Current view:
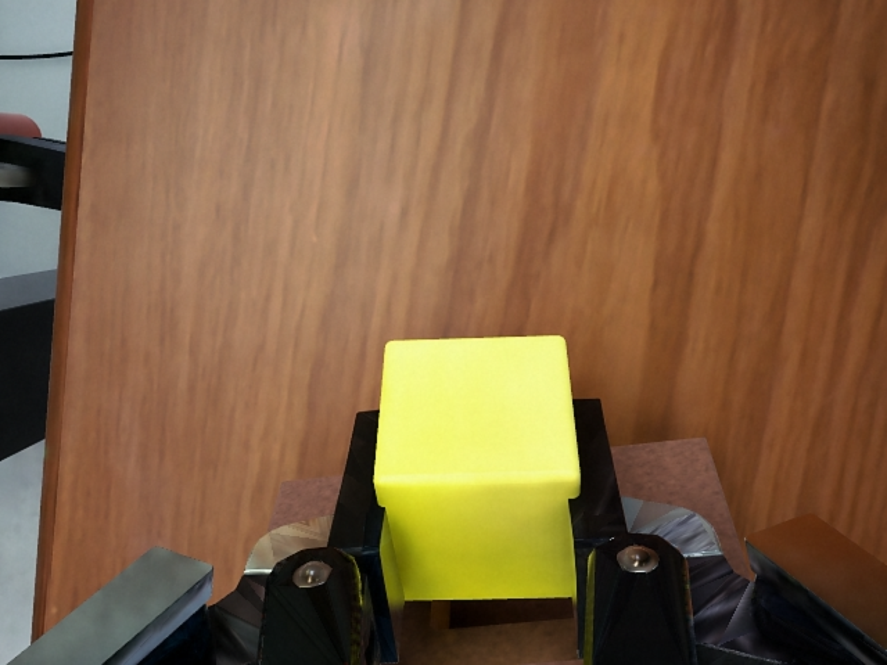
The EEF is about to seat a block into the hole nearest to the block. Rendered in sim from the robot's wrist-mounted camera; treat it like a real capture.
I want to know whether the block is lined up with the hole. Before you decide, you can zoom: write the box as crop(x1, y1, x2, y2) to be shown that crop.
crop(300, 205, 760, 665)
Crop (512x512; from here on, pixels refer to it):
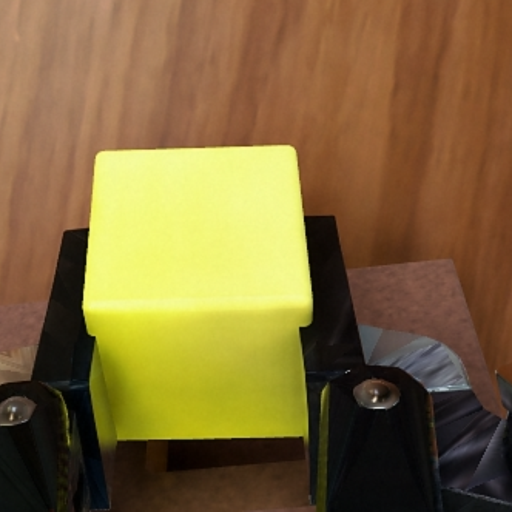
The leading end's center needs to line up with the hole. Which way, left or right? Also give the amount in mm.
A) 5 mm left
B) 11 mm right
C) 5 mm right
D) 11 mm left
C
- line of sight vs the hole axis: 46 degrees
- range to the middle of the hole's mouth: 17.3 cm
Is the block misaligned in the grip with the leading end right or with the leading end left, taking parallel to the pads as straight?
left
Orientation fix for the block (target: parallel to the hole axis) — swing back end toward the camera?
no
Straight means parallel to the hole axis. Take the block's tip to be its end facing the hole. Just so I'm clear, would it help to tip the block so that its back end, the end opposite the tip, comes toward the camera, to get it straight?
No
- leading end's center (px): (206, 355)
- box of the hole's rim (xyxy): [142, 311, 354, 473]
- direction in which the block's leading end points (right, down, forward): [0.06, 0.76, 0.65]
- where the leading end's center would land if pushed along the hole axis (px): (218, 418)
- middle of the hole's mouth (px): (244, 386)
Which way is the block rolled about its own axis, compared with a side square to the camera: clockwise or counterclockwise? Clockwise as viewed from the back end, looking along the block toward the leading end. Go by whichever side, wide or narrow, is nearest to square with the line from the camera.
clockwise
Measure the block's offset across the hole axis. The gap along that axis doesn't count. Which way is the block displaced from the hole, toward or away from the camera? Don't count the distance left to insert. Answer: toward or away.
toward
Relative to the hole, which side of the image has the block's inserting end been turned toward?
Left
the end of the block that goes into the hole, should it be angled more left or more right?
right
